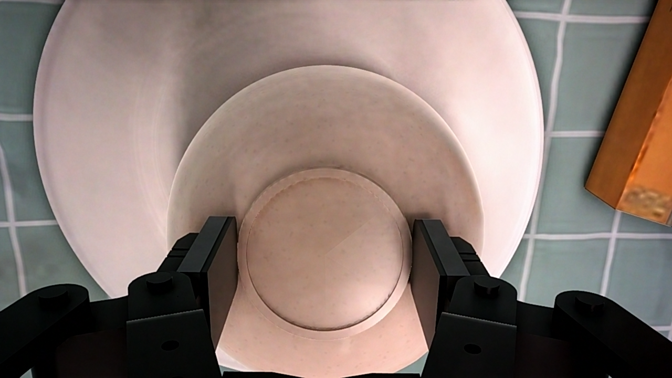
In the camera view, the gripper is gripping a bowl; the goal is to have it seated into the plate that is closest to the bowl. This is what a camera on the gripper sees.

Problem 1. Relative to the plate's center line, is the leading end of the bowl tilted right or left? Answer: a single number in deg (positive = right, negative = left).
1.6

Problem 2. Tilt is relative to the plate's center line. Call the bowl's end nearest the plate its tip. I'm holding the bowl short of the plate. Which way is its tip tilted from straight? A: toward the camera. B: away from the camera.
B

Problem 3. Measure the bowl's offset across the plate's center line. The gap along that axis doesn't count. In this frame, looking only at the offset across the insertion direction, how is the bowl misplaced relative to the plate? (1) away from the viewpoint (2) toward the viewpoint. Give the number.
1

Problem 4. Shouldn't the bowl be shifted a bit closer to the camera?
Yes

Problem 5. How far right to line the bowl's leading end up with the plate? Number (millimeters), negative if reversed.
-14.2

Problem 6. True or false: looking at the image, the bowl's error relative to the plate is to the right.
True
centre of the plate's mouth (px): (294, 161)
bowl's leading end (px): (326, 221)
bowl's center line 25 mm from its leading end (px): (325, 233)
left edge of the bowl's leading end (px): (172, 210)
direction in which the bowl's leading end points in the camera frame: [-0.01, -0.11, 0.99]
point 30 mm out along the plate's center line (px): (290, 184)
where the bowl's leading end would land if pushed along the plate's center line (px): (325, 202)
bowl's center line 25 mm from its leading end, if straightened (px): (326, 248)
